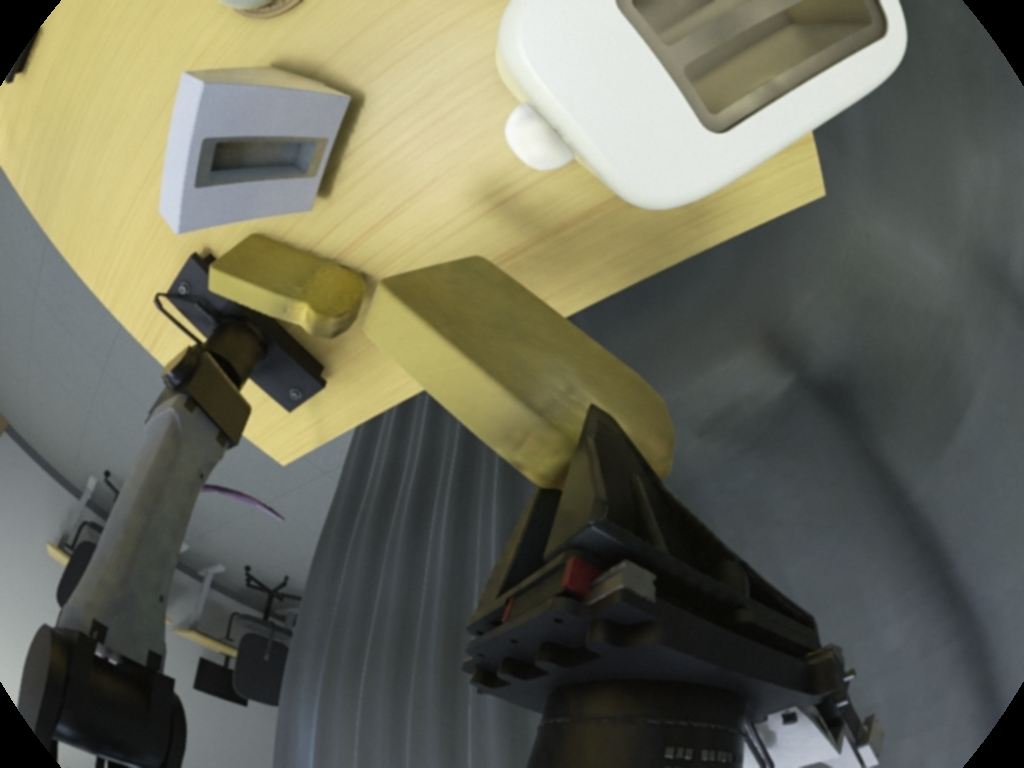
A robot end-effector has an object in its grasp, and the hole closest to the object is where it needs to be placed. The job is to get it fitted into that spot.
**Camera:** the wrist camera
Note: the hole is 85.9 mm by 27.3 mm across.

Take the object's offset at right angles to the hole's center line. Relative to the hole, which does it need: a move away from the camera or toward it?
away

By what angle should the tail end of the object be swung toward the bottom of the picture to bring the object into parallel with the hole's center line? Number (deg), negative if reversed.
-1

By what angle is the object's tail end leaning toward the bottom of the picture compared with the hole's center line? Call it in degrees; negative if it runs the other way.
1

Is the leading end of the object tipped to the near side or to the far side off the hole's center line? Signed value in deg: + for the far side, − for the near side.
1

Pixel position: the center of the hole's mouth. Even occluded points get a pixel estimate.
(265, 158)

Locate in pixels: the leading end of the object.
(425, 284)

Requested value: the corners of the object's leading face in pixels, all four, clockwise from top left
(377, 277), (477, 253), (458, 289), (360, 326)

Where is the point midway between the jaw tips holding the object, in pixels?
(599, 439)

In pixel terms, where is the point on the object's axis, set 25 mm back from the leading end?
(463, 314)

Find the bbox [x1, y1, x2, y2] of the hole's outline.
[208, 141, 317, 182]

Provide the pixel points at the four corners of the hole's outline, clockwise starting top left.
(215, 142), (317, 141), (307, 174), (208, 182)

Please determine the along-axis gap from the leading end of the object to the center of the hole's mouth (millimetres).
165.8

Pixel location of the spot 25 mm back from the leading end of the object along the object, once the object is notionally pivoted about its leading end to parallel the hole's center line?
(464, 314)
